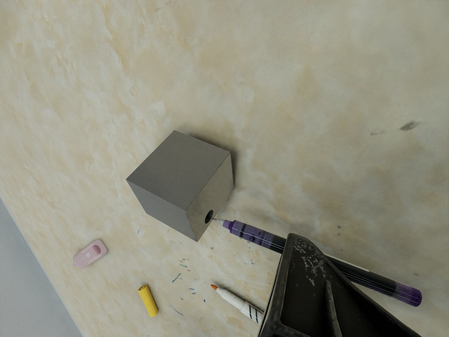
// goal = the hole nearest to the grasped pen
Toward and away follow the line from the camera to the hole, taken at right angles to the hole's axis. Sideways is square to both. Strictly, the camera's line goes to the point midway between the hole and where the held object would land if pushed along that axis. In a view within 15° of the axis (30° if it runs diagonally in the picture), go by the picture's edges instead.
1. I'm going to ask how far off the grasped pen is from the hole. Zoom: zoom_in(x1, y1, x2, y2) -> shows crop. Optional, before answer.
zoom_in(170, 180, 270, 280)
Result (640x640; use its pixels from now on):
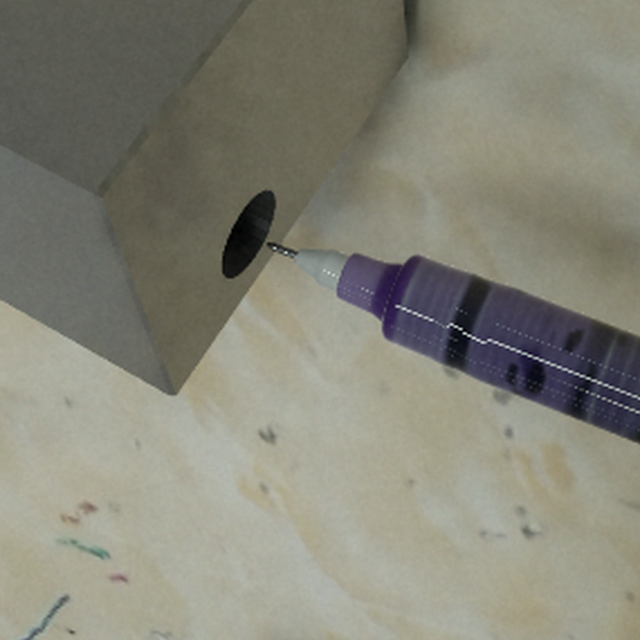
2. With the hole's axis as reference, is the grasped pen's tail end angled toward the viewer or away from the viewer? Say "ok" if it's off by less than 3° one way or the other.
Away
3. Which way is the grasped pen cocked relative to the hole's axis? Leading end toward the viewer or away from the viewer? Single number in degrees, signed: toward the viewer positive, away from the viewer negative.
+6
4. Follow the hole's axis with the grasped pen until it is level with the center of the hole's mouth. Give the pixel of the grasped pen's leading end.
(223, 221)
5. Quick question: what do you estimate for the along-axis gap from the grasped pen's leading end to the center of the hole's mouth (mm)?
5.5 mm
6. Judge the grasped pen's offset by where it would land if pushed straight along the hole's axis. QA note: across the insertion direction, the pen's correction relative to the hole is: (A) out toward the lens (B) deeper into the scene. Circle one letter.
B
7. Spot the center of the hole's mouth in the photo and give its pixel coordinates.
(249, 234)
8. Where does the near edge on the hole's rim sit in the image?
(233, 226)
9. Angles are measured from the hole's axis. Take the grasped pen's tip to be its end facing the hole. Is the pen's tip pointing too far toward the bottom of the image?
Yes
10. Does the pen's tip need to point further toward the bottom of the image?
No
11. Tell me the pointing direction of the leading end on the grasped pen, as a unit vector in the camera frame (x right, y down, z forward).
[-0.92, -0.30, 0.26]
